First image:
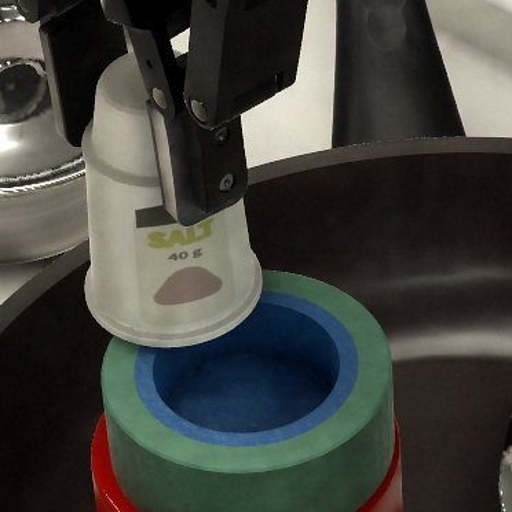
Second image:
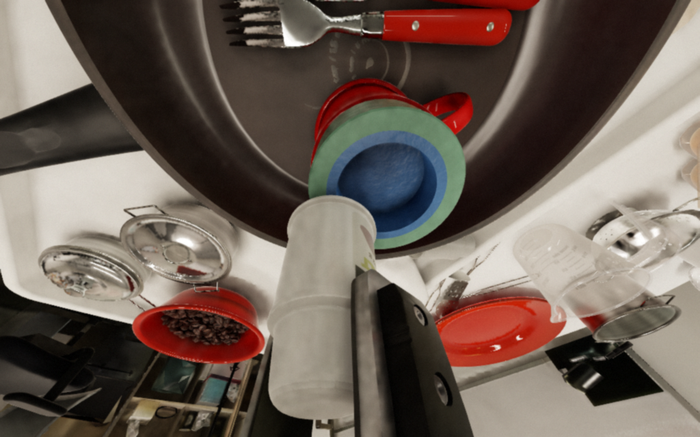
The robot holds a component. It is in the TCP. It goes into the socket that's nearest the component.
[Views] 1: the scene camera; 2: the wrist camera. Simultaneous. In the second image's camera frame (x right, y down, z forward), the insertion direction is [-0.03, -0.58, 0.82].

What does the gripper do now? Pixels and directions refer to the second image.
Move the component 29.1 mm right and 19.5 mm toward the camera. Then slide it straight in.
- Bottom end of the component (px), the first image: [173, 287]
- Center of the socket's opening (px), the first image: [246, 366]
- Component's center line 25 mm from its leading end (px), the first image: [166, 215]
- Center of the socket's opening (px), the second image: [386, 193]
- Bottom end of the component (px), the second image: [332, 232]
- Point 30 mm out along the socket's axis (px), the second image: [400, 233]
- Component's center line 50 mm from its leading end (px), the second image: [326, 326]
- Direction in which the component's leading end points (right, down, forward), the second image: [-0.03, -0.58, 0.81]
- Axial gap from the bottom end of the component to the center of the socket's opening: 1.2 mm
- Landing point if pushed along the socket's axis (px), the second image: [332, 231]
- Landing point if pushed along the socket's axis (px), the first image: [174, 290]
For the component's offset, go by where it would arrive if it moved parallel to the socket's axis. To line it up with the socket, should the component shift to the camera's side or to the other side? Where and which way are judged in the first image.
the camera's side
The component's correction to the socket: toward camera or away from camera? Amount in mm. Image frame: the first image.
Toward camera, 30.8 mm.
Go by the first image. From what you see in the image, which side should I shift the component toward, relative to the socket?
The right
